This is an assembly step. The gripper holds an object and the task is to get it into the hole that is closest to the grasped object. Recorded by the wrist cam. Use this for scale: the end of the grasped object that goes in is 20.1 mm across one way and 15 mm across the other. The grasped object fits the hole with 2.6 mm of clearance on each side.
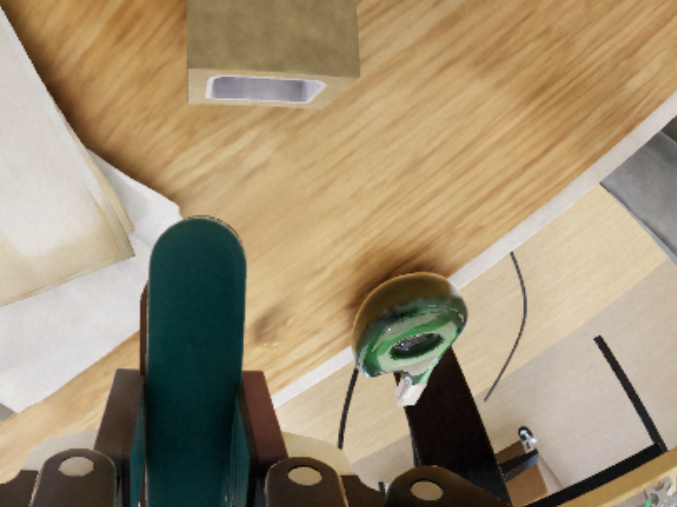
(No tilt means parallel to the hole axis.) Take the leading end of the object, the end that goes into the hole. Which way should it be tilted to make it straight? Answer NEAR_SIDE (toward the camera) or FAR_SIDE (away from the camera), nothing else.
FAR_SIDE

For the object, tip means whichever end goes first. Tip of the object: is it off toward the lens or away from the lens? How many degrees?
Toward the lens, 4°

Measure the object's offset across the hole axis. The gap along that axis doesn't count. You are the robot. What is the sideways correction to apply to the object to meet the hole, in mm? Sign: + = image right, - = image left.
+14 mm

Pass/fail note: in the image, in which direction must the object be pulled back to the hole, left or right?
Right

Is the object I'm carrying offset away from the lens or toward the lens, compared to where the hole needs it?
It's offset toward the lens.

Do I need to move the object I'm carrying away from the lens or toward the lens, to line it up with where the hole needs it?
I need to move it away from the lens.
